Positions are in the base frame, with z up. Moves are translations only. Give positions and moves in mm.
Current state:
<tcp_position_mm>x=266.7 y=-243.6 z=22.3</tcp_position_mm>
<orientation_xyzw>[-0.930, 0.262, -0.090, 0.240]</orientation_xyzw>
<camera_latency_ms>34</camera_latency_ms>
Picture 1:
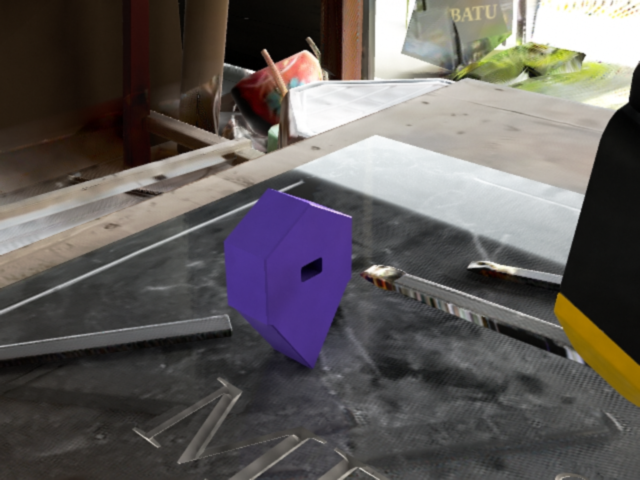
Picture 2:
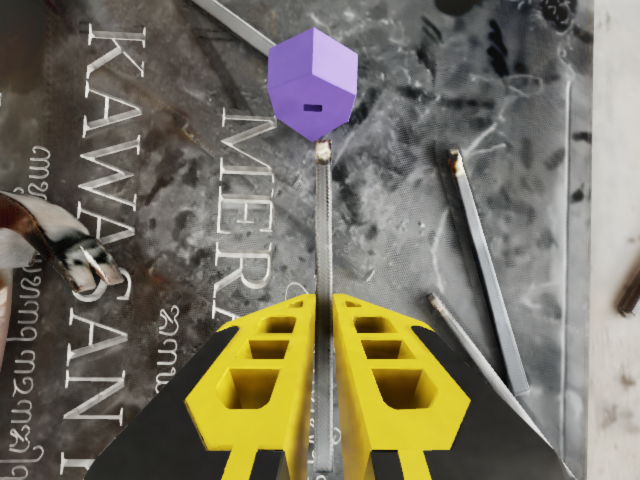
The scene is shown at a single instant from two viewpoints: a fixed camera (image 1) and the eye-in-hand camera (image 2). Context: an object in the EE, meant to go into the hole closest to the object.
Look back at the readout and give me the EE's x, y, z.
x=266.7 y=-243.6 z=22.3
